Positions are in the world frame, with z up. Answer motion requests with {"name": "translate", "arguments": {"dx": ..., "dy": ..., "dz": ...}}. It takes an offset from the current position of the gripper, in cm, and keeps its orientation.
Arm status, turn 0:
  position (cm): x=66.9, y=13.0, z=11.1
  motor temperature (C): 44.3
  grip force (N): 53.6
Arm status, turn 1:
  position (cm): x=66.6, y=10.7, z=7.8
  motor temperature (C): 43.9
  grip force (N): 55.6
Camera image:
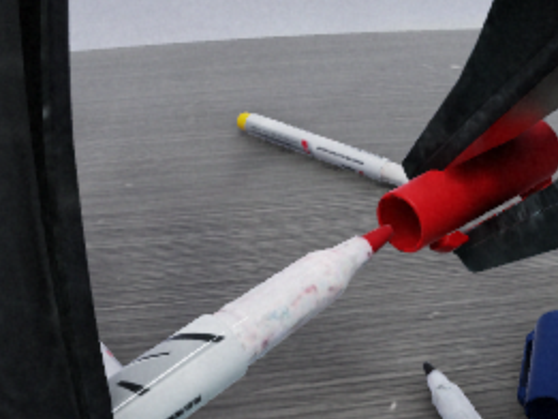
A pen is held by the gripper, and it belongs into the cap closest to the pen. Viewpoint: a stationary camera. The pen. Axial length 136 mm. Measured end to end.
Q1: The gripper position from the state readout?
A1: x=66.6, y=10.7, z=7.8
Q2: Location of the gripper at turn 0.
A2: x=66.9, y=13.0, z=11.1
